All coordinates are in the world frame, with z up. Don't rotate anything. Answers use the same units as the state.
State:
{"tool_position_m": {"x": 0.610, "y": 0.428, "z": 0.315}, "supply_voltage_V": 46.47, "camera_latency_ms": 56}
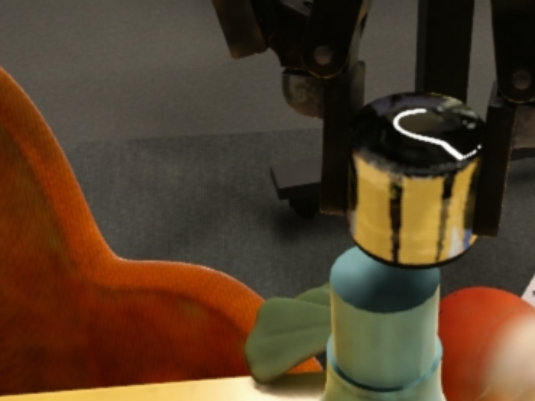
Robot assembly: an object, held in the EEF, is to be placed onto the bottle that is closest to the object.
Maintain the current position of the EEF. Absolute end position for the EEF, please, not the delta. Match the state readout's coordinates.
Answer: {"x": 0.610, "y": 0.428, "z": 0.315}
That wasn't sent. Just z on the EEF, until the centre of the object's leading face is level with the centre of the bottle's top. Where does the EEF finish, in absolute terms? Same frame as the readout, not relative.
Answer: {"x": 0.610, "y": 0.428, "z": 0.301}
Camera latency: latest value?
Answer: 56 ms
